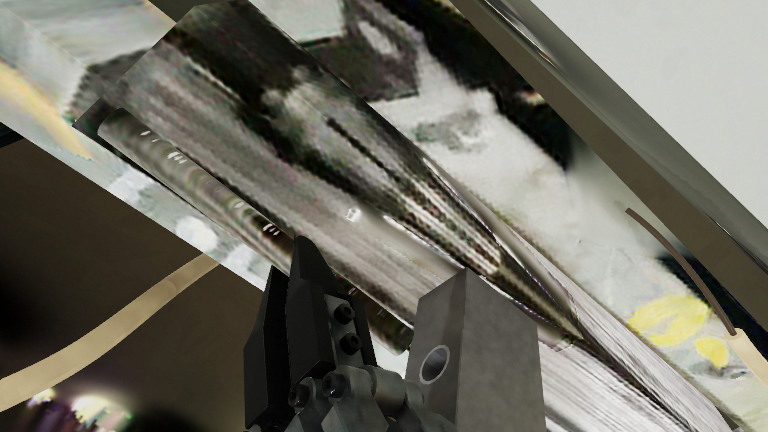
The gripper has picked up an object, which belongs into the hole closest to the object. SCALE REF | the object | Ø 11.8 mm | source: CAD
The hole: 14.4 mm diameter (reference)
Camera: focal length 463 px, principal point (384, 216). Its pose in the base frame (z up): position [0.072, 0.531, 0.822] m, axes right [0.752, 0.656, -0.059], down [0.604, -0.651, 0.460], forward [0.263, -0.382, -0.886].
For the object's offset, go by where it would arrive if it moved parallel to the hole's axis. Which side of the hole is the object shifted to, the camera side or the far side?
The camera side, 3 mm.
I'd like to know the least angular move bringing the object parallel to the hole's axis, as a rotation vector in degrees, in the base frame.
[0, 3, -1]
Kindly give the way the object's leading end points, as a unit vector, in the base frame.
[1.00, 0.01, 0.06]
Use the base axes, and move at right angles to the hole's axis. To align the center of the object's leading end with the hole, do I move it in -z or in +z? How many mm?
-z, 3 mm
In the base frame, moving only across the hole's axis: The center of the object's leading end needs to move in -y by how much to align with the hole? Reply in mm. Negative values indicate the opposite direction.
2
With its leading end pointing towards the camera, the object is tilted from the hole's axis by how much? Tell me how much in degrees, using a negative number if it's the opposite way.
3.3
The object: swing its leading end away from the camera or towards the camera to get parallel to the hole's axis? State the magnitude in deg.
away, 3.3°
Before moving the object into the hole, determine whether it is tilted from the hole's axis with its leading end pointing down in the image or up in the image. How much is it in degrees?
down, 1.3°
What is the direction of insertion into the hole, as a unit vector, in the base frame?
[1.00, 0.00, 0.00]
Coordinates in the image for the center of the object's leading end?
(403, 342)
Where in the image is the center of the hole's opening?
(434, 364)
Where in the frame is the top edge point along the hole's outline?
(444, 348)
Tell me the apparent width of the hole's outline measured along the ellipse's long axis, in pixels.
37 px
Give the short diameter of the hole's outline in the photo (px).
19 px
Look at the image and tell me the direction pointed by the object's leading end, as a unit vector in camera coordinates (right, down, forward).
[0.76, 0.62, 0.20]
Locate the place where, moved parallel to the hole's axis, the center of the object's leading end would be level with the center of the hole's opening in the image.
(437, 366)
